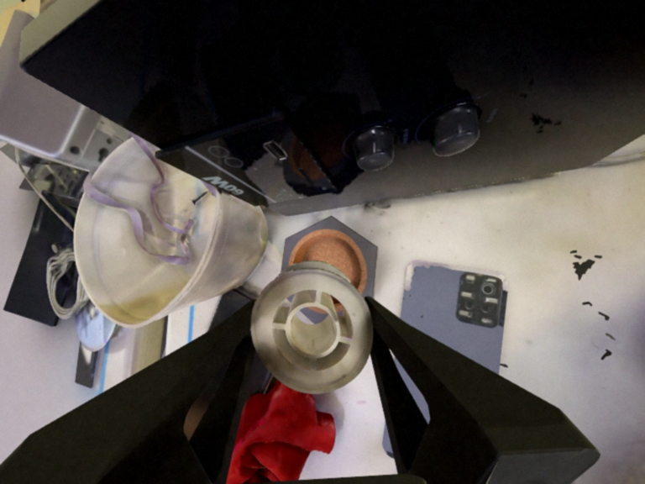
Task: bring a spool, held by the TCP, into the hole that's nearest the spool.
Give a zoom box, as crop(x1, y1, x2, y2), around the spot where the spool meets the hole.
crop(180, 170, 400, 390)
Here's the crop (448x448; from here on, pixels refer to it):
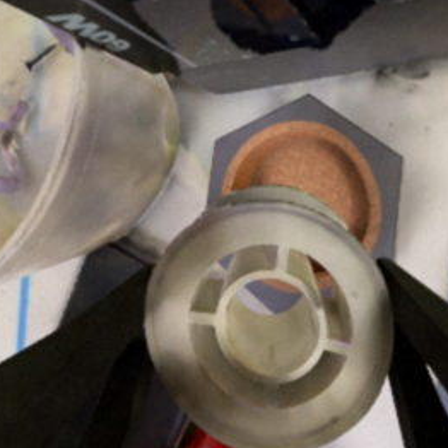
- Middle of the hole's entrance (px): (295, 204)
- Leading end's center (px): (270, 281)
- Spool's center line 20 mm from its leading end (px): (269, 305)
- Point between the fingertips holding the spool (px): (269, 279)
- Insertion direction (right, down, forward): [0.28, 0.12, 0.95]
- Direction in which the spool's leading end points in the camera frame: [-0.03, 0.01, 1.00]
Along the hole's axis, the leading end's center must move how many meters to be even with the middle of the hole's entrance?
Can't tell exactly at this size: about 0.0320 to 0.0500 m. A closer look would settle it.
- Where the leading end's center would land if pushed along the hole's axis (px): (303, 262)
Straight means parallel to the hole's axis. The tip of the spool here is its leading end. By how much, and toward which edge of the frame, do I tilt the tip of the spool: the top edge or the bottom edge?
11° toward the bottom edge
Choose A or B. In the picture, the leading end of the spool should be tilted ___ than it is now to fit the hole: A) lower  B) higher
A
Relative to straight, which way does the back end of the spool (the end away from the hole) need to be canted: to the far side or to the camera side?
Far side
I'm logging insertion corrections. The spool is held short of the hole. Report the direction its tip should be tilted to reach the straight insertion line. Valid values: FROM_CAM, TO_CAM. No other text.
TO_CAM
